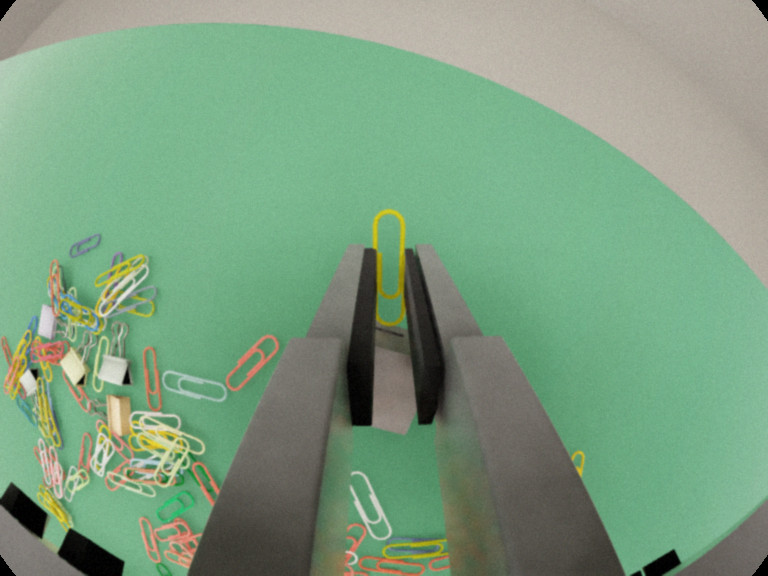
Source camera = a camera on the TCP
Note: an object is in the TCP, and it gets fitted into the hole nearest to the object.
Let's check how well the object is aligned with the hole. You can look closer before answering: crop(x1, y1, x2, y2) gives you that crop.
crop(320, 160, 500, 340)
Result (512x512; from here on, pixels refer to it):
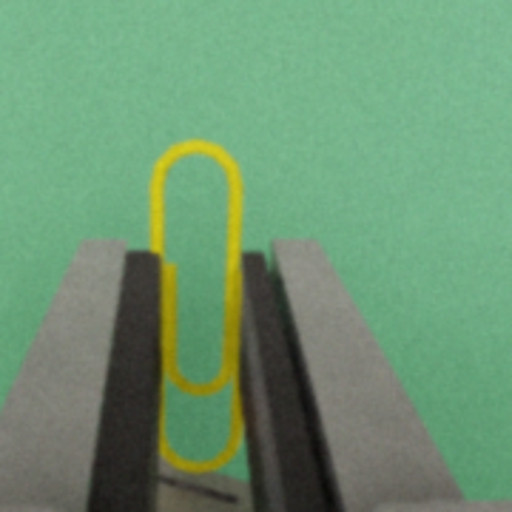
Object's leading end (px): (196, 473)
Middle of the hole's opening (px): (195, 489)
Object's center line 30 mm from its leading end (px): (202, 171)
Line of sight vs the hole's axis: 62°
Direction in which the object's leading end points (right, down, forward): [-0.01, 0.89, 0.46]
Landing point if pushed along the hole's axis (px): (192, 485)
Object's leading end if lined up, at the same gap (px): (199, 476)
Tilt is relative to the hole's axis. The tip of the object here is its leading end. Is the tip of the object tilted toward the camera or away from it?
away
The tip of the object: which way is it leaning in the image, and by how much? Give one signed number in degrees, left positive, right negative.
-13°
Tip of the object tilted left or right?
Right
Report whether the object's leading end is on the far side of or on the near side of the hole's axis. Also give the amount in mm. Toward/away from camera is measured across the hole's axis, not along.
Far side, 0.5 mm
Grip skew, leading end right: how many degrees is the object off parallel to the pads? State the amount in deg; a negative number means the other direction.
0
